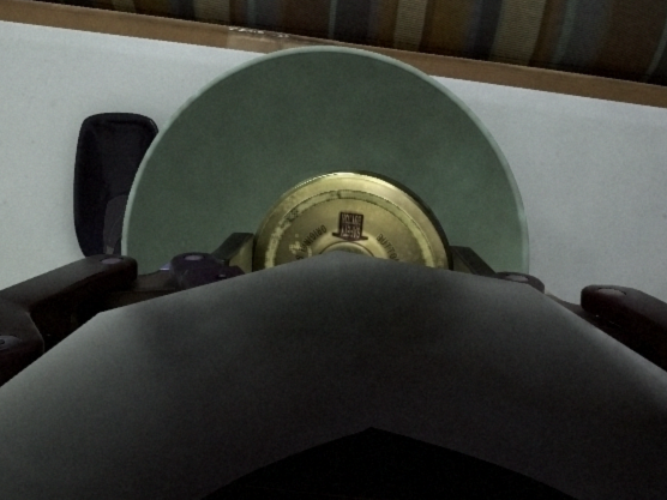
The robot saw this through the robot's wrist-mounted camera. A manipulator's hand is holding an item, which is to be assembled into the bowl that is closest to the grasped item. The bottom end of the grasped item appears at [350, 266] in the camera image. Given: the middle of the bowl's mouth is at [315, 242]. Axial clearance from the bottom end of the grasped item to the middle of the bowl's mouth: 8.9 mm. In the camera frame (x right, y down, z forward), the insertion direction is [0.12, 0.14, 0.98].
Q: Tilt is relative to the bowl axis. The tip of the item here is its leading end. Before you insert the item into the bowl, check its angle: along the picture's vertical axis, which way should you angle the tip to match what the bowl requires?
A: Down
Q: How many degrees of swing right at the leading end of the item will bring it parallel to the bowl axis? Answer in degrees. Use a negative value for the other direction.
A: -5
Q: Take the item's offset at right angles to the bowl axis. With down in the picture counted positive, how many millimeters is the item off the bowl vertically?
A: 8 mm
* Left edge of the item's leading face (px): [256, 263]
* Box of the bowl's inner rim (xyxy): [127, 51, 523, 453]
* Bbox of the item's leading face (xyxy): [256, 169, 452, 363]
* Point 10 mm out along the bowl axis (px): [312, 243]
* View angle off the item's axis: 17°
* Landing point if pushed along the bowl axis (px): [351, 264]
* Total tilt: 12°
